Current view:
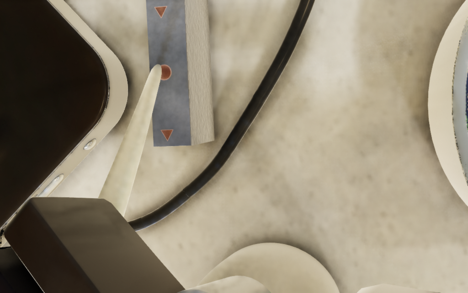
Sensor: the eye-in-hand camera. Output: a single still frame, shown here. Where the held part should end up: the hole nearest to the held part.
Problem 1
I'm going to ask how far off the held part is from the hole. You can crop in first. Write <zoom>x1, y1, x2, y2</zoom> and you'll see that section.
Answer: <zoom>110, 20, 210, 120</zoom>
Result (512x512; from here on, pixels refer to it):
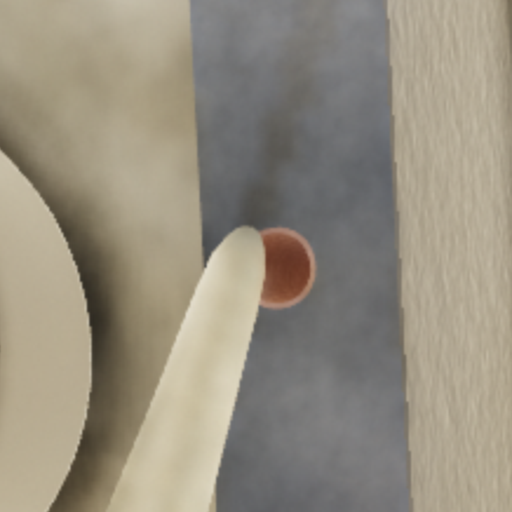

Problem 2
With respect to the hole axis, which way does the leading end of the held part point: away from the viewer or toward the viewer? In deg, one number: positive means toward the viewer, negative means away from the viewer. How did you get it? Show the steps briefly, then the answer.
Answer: Leading end at (247, 238)
50 mm back along its center line: (207, 353)
If it were straight, that would be at (37, 187)
The difference has a component of 184.0 px toward the viewer
At about 11.9 px/mm, that's 184.0 / 11.9 = 15.5 mm
Its tail end leans asin(15.5 / 50) = 18° that way, so its leading end points away from the viewer
So: -18

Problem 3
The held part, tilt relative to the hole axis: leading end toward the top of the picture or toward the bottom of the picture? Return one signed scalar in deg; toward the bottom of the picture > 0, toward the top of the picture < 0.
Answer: -11

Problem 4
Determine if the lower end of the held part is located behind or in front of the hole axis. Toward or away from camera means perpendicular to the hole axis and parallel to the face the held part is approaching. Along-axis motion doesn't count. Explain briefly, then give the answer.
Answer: Leading end at (247, 238), hole at (276, 268)
Gap along the axis ≈ 0.9 mm
Pushed straight in, it lands at (250, 238)
Its miss has a component of 32.0 px away from the viewer
Scale that way ≈ 9.86 px/mm
Offset = 32.0 / 9.86 = 3.2 mm
So: behind
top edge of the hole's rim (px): (284, 233)
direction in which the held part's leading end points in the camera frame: [-0.07, -0.32, 0.94]
